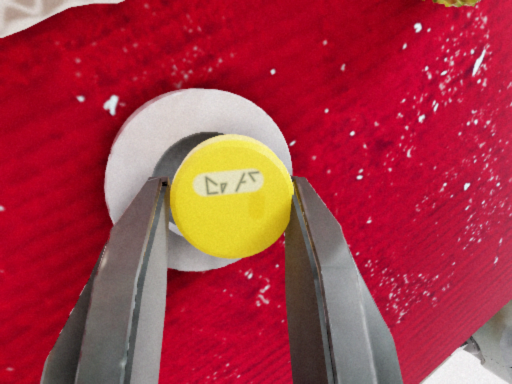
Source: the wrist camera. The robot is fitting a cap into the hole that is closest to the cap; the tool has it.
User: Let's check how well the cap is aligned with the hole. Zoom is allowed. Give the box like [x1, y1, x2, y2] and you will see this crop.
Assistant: [70, 10, 330, 270]
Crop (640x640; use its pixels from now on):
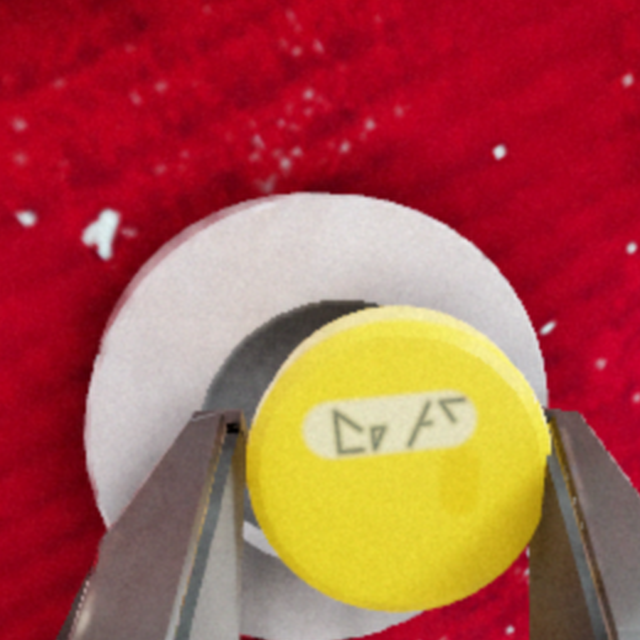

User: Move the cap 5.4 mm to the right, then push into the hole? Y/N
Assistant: No. That move goes the wrong way. Swing the cap's back end 16° to the right and 4° toward the bottom of the picture, pivoting on its leading end. Shift the cap 5.4 mm to the left. Then slide it straight in.

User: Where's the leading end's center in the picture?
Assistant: (399, 445)

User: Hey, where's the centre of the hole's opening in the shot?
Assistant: (342, 439)

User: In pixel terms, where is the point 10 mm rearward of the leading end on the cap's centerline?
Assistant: (402, 470)

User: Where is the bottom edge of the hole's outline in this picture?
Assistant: (349, 563)

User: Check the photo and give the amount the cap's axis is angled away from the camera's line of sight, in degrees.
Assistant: 15°

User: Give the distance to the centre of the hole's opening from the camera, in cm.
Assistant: 9.0 cm

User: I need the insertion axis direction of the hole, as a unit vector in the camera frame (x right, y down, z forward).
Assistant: [-0.37, -0.30, 0.88]

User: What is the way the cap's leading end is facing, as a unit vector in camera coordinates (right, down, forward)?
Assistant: [-0.10, -0.26, 0.96]

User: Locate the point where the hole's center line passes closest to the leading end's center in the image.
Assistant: (352, 451)

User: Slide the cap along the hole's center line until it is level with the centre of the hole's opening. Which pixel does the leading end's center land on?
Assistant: (387, 433)
